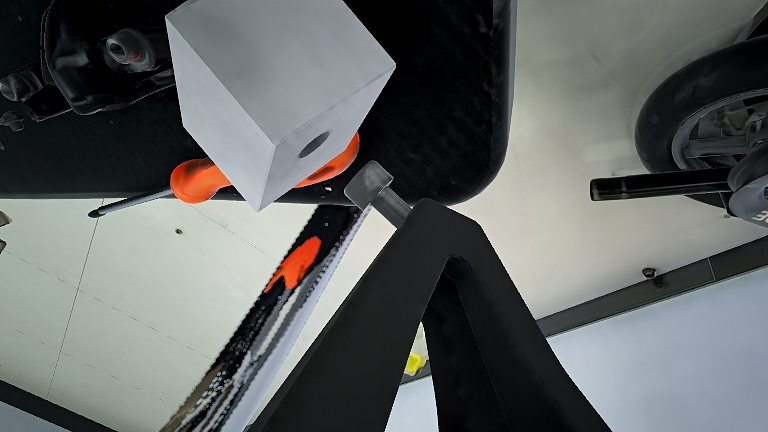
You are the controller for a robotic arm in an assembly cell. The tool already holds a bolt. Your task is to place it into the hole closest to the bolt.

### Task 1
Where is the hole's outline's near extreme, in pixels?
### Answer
(311, 141)
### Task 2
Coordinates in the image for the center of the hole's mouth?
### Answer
(314, 144)
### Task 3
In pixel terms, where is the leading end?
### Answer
(357, 175)
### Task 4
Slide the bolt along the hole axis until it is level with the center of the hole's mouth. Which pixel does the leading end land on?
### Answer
(314, 123)
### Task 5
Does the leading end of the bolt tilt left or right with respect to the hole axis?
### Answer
left
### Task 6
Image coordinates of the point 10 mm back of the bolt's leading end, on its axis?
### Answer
(392, 207)
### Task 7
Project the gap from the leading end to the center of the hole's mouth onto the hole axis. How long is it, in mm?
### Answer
15 mm
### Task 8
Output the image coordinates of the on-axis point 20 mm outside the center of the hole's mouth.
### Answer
(366, 206)
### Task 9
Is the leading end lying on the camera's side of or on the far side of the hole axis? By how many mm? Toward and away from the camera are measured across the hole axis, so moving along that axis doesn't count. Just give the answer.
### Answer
16 mm to the camera's side
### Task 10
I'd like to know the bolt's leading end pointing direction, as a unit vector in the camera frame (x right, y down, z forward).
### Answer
[-0.73, -0.68, 0.01]
